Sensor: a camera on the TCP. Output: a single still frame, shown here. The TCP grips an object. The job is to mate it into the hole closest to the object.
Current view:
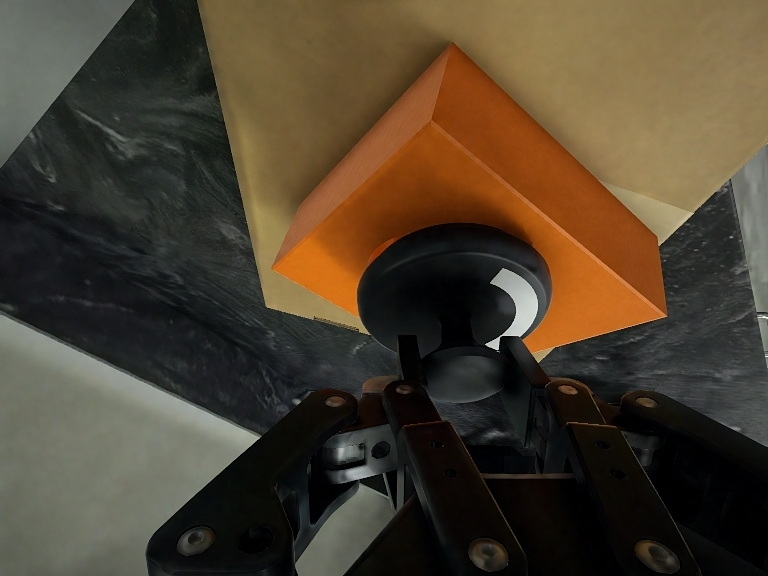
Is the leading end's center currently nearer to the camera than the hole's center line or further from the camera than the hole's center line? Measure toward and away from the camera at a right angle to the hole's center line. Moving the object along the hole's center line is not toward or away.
nearer

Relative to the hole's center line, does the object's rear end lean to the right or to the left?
right

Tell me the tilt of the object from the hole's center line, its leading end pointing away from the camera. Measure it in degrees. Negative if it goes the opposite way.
6.8
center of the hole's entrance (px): [448, 287]
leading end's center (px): [450, 284]
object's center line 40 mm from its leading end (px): [461, 371]
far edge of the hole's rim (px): [440, 328]
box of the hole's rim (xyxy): [366, 231, 536, 330]
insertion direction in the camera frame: [0.22, -0.82, 0.53]
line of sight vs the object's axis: 50.0°
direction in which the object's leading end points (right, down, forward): [0.00, -0.76, 0.64]
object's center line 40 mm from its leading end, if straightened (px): [434, 374]
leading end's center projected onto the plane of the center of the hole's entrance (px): [454, 264]
